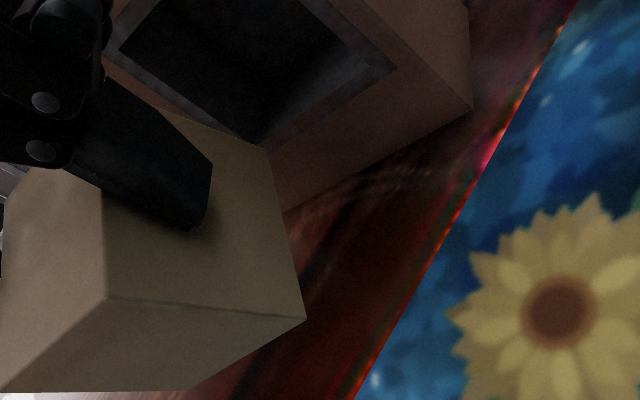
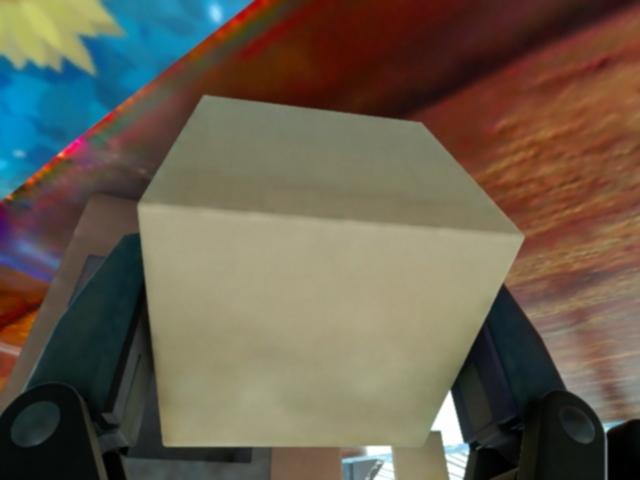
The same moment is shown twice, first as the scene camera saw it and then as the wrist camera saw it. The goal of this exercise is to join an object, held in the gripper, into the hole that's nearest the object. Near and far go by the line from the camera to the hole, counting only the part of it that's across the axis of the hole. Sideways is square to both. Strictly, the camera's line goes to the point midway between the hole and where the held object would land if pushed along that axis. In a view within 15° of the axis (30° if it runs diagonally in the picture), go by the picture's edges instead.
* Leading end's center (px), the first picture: x=139, y=174
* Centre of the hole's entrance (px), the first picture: x=240, y=58
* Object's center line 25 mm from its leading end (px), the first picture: x=145, y=241
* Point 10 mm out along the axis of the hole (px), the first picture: x=234, y=77
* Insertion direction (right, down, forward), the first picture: [0.13, -0.79, 0.60]
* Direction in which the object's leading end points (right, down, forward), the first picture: [-0.24, -0.83, 0.51]
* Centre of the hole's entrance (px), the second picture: x=171, y=360
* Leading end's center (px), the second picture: x=295, y=348
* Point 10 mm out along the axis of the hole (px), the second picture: x=173, y=349
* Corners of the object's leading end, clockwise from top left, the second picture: x=203, y=277, x=375, y=287, x=423, y=448, x=162, y=447
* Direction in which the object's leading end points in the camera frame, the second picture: [-0.14, 0.83, 0.54]
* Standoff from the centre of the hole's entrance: 38 mm
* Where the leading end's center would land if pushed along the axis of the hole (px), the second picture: x=263, y=388
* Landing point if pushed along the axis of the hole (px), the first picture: x=173, y=94

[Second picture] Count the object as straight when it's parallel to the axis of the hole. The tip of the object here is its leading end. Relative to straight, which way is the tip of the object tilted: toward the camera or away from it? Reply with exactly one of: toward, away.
toward

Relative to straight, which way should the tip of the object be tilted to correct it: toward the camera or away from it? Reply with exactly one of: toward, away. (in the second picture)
away

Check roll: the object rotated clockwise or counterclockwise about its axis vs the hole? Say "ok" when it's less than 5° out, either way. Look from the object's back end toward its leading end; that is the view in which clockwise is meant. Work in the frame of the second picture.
ok

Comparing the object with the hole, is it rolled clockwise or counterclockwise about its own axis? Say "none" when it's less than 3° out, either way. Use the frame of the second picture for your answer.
none

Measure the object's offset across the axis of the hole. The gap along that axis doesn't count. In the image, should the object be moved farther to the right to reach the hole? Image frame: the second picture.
No

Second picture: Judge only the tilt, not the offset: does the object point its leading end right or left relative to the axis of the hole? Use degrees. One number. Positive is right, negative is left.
15

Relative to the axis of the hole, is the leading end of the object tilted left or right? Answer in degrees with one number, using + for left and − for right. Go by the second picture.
-15
